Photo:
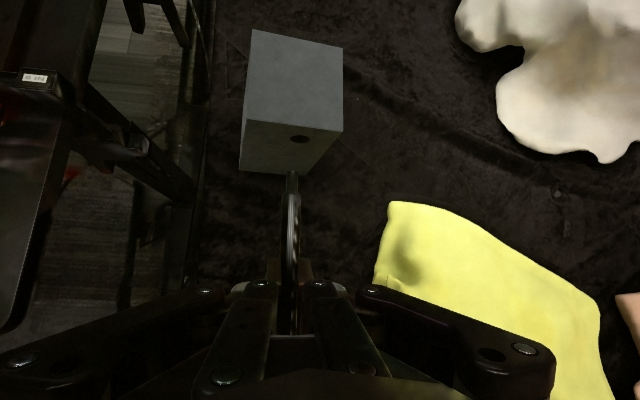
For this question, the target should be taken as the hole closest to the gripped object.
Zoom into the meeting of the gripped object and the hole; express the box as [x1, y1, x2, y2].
[220, 90, 350, 220]
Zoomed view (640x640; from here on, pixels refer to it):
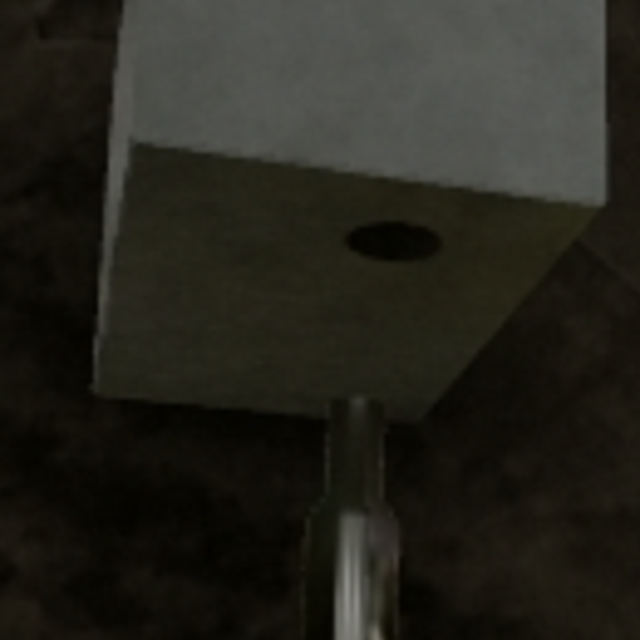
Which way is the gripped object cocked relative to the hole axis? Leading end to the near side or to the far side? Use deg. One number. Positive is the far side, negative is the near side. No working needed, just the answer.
-4
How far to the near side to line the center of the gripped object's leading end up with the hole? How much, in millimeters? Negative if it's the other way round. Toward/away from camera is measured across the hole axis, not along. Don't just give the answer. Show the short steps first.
Leading end at [357, 404], hole at [394, 242]
Gap along the axis ≈ 19.4 mm
Pushed straight in, it lands at [362, 234]
Its miss has a component of 7.0 px to the near side
Scale that way ≈ 3.7 px/mm
Offset = 7.0 / 3.7 = 1.9 mm
Answer: -1.9
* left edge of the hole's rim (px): [345, 240]
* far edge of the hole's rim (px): [393, 261]
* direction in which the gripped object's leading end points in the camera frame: [0.02, -0.99, 0.15]
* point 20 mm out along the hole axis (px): [389, 415]
